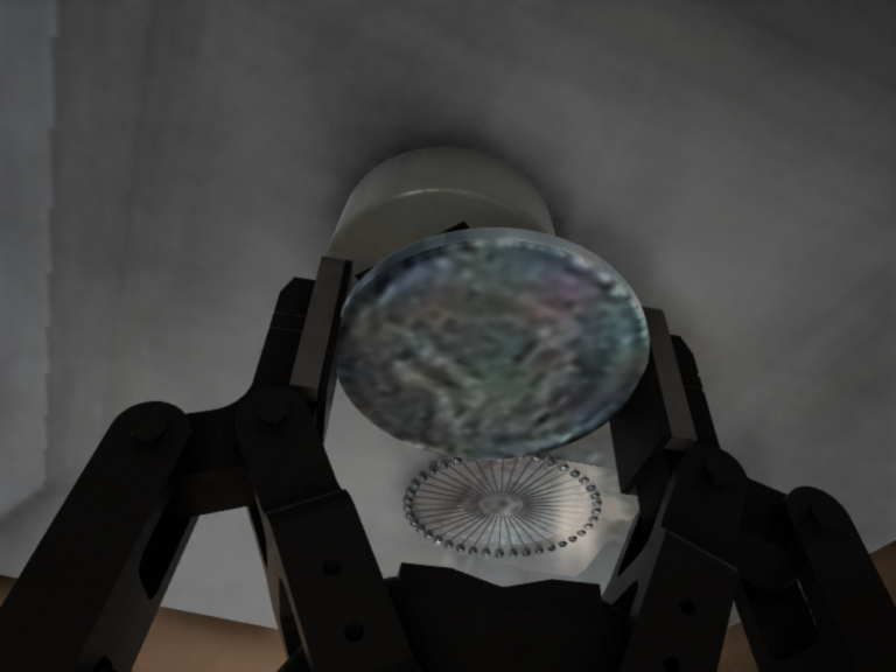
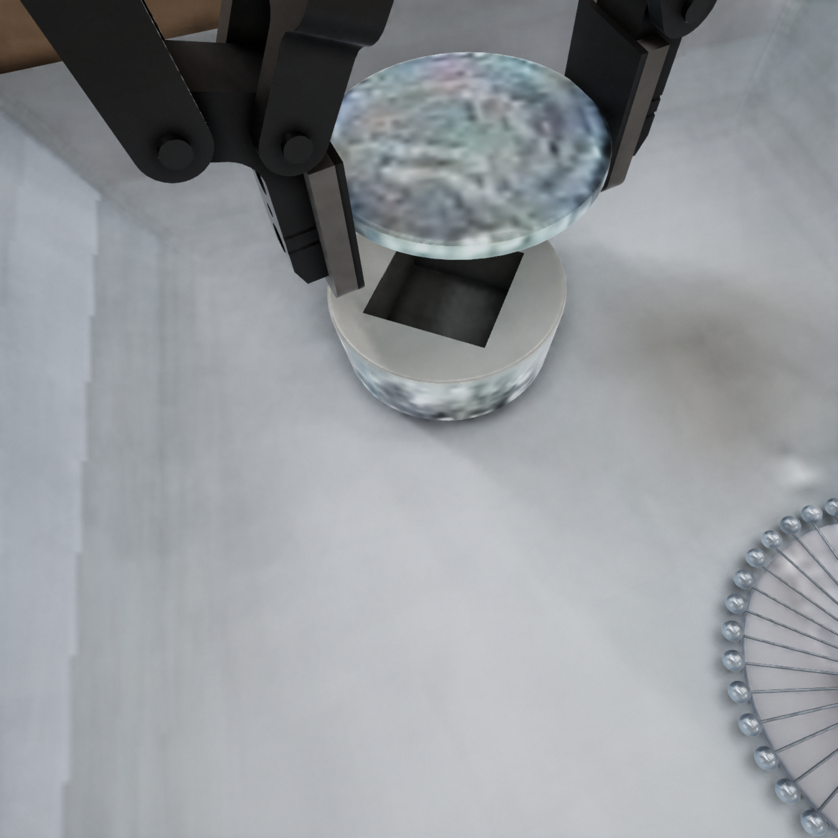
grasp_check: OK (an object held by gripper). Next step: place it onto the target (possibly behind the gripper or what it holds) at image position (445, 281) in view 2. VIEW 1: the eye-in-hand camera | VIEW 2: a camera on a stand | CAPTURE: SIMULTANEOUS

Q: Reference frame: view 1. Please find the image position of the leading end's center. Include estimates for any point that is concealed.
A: (489, 352)

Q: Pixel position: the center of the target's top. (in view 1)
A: (443, 293)

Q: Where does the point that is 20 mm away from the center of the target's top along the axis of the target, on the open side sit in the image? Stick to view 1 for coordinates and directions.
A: (439, 351)

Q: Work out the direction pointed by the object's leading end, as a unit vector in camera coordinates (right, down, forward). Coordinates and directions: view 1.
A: [0.02, -0.70, 0.72]

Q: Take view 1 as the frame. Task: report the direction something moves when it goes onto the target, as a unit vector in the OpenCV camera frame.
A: [0.04, -0.71, 0.70]

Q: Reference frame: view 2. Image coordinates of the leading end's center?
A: (460, 155)

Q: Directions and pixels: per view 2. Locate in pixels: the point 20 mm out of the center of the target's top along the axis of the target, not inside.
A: (443, 222)

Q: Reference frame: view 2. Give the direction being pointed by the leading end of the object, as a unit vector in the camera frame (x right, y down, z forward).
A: [0.06, 0.50, 0.87]

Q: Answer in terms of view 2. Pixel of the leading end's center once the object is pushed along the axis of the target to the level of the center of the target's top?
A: (460, 243)

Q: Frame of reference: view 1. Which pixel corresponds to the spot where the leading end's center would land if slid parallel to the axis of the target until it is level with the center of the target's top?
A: (488, 270)

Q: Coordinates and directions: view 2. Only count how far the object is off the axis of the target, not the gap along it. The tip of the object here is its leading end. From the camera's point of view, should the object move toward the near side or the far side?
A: Toward the near side.

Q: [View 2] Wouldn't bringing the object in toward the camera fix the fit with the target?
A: Yes

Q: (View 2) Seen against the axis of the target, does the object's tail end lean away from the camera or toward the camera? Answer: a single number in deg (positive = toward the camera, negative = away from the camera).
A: -1

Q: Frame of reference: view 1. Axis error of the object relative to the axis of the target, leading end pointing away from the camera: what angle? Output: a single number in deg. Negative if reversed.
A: 1

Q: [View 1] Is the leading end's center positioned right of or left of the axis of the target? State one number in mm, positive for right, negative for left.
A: 10.9

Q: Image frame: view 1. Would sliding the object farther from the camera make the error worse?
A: No

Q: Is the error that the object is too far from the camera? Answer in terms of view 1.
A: No
